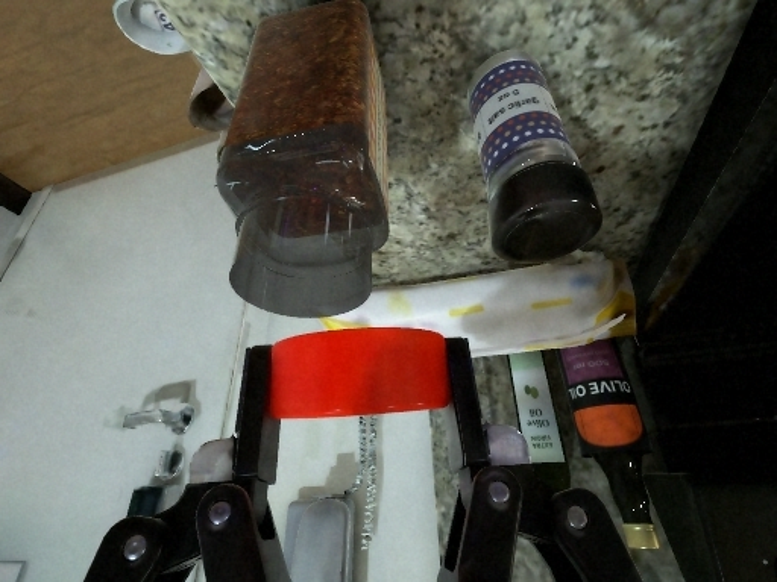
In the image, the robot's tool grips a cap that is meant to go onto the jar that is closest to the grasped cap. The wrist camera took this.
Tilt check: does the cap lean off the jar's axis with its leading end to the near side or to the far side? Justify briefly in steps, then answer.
If it were straight, the cap would be seen about 68° from end-on
It's seen about 81° from end-on
Its tail end leans 81 - 68 = 13° to the far side, so its leading end points to the near side
So: near side
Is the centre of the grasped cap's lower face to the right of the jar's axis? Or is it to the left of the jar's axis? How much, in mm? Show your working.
Leading end at (359, 343), jar at (302, 288)
Gap along the axis ≈ 22.5 mm
Pushed straight on, it lands at (360, 284)
Its miss has a component of 57.5 px right
Scale that way ≈ 2.8 px/mm
Offset = 57.5 / 2.8 = 20.5 mm
So: 20.5 mm right
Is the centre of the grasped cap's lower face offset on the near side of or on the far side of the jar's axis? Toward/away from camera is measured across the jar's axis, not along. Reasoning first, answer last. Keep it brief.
Leading end at (359, 343), jar at (302, 288)
Gap along the axis ≈ 22.5 mm
Pushed straight on, it lands at (360, 284)
Its miss has a component of 6.5 px to the near side
Scale that way ≈ 1.4 px/mm
Offset = 6.5 / 1.4 = 4.6 mm
So: near side
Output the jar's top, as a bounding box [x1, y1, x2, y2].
[228, 246, 372, 318]
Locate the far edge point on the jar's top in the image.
(304, 318)
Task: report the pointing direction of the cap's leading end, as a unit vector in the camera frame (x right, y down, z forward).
[-0.05, -0.96, 0.28]
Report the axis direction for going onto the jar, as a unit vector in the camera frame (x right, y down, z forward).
[-0.02, -0.87, 0.50]
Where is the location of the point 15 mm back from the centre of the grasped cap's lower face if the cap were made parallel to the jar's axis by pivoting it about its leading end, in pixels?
(359, 388)
